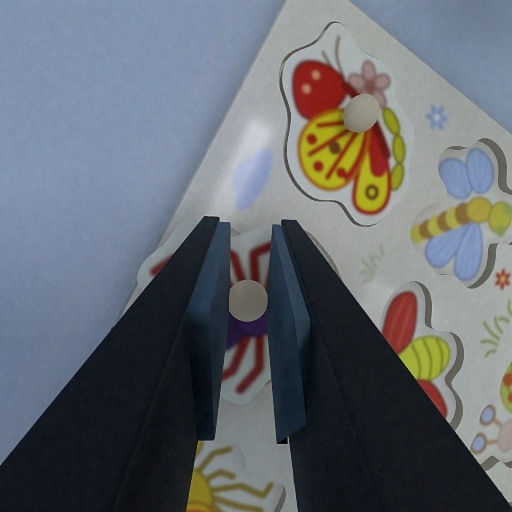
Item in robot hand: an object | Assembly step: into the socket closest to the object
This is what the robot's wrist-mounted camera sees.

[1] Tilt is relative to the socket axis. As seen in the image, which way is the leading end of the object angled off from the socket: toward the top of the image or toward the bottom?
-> bottom
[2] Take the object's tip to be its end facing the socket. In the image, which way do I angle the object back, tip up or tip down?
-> Tip up
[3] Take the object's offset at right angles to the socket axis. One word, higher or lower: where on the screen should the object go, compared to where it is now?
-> lower
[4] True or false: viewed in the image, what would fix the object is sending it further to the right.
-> True
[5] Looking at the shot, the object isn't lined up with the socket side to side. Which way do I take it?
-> Right
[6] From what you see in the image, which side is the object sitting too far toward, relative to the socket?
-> The left
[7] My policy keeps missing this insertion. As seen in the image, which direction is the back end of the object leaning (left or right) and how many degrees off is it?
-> Left, 10 degrees
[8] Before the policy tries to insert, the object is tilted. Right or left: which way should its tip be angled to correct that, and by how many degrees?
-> Left, 10 degrees
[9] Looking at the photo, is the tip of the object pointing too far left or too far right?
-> It's pointing too far right.
